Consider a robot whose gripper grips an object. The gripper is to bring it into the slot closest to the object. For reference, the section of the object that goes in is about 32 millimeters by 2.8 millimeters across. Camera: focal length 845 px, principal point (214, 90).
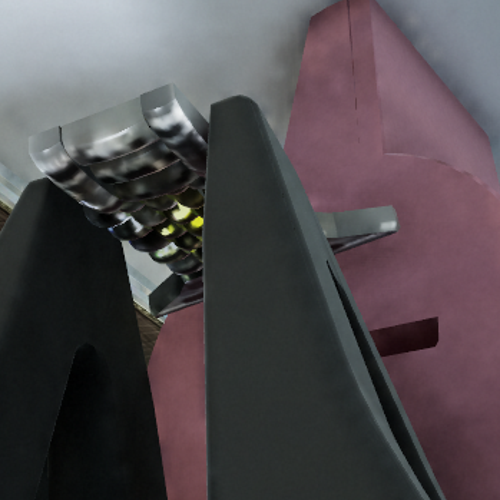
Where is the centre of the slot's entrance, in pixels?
(314, 356)

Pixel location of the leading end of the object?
(270, 267)

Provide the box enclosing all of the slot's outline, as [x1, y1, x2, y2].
[209, 316, 437, 387]

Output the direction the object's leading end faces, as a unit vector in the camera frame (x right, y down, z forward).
[0.48, 0.44, 0.76]

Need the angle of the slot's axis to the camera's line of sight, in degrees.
42 degrees

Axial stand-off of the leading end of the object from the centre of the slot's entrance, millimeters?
12 mm

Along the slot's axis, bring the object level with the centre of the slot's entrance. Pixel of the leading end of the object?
(325, 311)

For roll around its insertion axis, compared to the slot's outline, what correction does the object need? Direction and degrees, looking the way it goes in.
Clockwise 10°

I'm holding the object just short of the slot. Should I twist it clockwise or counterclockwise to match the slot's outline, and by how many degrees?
Clockwise, 10 degrees.

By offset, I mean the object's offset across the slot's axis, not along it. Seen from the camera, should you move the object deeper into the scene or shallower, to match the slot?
Shallower

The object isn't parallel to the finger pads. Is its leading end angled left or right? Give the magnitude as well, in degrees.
Right, 9 degrees

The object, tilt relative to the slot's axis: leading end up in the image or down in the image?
Up

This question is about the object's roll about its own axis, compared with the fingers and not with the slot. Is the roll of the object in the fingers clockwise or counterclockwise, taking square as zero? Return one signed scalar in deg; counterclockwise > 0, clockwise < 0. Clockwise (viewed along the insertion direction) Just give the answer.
+1

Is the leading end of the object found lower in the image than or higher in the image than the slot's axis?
Higher

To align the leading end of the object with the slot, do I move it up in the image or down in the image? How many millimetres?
Down, 5 mm

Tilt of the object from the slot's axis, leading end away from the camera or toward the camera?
Away
